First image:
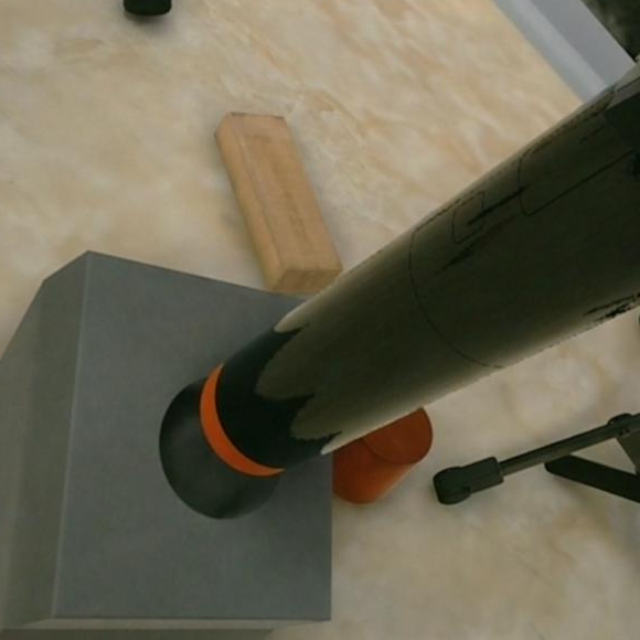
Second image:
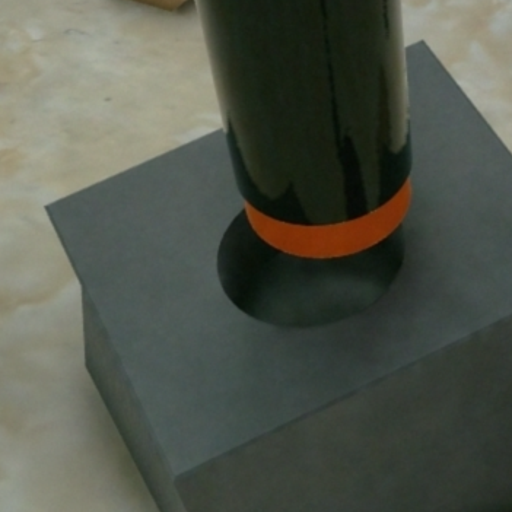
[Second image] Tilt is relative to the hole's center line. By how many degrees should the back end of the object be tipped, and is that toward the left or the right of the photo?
4°, toward the left.
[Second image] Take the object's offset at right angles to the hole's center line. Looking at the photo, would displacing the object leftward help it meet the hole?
Yes
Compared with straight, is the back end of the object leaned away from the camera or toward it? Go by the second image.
Away from the camera
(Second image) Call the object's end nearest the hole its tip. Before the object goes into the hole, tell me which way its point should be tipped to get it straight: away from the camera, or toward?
Away
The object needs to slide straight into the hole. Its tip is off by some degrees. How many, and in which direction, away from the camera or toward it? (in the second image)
4 degrees, toward the camera.
